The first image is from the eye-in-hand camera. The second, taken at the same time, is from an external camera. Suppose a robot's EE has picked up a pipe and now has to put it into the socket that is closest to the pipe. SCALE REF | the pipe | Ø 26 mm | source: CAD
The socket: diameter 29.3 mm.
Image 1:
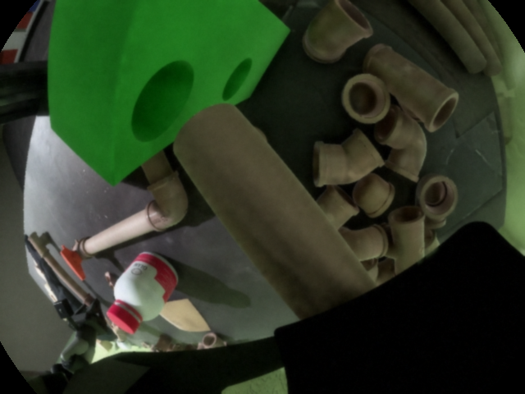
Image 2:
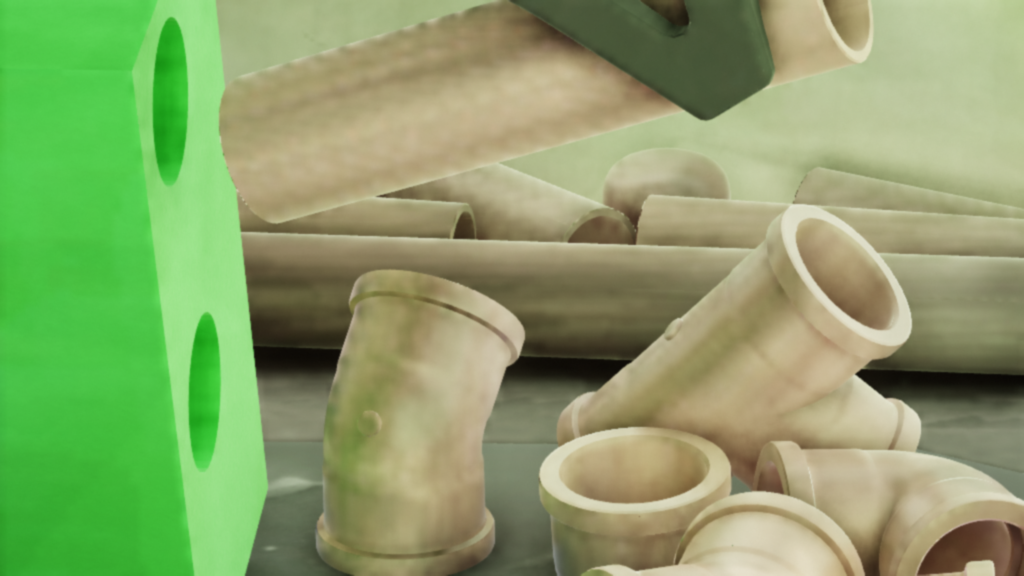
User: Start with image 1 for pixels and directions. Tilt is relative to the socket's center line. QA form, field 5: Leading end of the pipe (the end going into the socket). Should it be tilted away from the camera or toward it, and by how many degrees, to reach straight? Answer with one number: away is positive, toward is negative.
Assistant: -16°

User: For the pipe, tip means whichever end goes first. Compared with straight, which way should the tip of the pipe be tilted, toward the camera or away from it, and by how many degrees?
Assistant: Toward the camera, 16°

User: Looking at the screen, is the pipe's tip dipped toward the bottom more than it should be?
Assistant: No

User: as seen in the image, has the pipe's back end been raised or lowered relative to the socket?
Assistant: it's been lowered.

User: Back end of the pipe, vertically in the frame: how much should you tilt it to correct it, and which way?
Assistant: 17°, up

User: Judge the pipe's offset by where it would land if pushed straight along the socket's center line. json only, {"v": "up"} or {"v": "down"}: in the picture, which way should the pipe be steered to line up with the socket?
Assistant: {"v": "up"}

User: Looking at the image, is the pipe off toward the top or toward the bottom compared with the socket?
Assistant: It's off toward the bottom of the image.

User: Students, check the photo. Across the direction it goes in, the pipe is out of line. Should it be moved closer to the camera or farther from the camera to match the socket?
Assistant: Closer

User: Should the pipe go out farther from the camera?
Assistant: No

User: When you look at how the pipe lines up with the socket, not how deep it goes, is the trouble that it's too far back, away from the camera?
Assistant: Yes
